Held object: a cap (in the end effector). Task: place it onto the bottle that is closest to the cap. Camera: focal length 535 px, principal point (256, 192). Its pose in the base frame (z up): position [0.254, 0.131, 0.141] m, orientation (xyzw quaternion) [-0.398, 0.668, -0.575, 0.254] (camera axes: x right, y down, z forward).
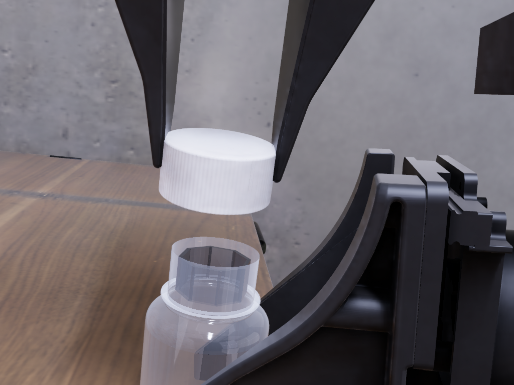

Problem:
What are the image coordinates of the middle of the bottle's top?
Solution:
(215, 257)
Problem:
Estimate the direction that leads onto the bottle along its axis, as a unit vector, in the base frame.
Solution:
[0.00, 0.00, -1.00]
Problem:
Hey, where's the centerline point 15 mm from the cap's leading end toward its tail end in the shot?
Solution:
(220, 150)
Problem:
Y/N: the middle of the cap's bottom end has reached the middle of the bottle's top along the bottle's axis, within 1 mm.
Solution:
No
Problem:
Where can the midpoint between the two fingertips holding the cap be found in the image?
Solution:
(214, 168)
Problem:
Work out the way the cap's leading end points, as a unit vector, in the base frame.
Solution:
[0.11, -0.05, -0.99]
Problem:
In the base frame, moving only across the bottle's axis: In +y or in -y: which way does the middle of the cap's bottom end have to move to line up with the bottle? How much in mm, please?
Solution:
-y, 7.3 mm
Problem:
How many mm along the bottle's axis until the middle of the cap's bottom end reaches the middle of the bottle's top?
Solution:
25.9 mm
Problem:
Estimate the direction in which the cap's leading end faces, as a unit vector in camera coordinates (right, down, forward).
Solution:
[-0.14, 0.94, 0.33]
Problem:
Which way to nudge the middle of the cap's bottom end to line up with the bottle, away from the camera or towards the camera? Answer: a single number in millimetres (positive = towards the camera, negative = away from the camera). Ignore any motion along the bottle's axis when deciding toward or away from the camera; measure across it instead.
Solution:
-10.2
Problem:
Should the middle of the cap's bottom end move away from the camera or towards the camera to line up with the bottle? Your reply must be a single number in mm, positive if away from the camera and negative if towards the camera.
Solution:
10.2
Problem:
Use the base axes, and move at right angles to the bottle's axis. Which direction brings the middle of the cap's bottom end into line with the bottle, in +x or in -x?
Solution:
+x
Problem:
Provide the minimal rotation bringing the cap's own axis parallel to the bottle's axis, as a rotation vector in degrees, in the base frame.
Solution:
[3, 7, 0]
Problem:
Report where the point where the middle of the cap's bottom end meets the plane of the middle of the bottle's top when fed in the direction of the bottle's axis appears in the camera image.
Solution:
(207, 266)
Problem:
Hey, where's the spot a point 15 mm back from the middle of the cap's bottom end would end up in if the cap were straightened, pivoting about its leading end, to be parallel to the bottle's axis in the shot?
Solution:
(219, 149)
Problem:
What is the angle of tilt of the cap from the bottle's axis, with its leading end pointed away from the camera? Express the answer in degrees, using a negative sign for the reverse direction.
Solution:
7
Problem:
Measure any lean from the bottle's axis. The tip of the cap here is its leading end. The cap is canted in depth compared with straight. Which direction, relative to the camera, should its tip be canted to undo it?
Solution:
Toward the camera
